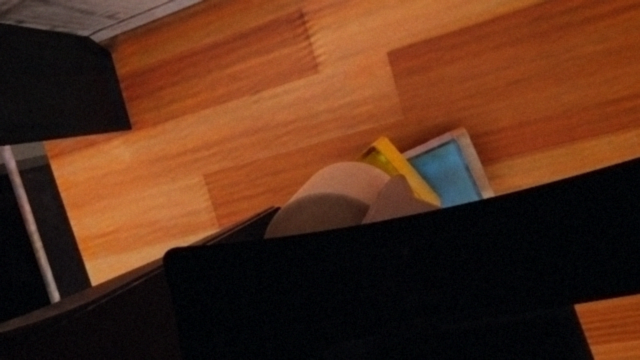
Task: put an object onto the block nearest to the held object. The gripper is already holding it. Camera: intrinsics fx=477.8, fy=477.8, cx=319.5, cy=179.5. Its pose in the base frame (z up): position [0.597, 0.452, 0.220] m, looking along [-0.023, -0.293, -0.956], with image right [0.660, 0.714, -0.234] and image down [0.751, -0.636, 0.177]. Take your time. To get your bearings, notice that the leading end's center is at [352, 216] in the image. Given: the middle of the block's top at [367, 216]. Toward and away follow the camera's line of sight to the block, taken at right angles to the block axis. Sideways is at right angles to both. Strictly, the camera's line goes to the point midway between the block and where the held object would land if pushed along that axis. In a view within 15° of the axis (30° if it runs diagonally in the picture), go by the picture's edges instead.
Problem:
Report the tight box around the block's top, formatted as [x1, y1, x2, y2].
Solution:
[297, 143, 443, 285]
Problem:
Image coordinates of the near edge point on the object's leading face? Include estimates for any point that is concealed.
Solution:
[381, 169]
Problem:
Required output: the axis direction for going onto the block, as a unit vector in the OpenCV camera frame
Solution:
[0.23, -0.18, 0.96]
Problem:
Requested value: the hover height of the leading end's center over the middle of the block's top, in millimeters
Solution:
13.4 mm
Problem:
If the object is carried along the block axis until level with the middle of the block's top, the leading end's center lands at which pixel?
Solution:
[360, 204]
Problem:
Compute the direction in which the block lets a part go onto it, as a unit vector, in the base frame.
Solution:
[0.00, 0.00, -1.00]
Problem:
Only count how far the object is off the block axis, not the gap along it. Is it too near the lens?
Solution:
Yes
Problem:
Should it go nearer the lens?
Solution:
No
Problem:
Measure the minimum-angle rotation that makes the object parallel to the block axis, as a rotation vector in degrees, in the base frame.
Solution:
[-2, -3, 0]
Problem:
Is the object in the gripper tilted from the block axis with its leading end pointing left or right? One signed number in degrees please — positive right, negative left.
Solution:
-3
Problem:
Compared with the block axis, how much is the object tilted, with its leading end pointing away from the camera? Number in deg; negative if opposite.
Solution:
-3
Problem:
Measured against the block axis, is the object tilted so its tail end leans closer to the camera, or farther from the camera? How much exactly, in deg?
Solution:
farther, 3 deg
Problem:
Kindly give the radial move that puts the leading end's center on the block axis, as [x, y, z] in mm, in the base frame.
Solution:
[4.0, -0.8, 0.0]
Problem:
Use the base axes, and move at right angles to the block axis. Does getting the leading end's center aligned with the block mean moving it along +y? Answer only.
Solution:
no
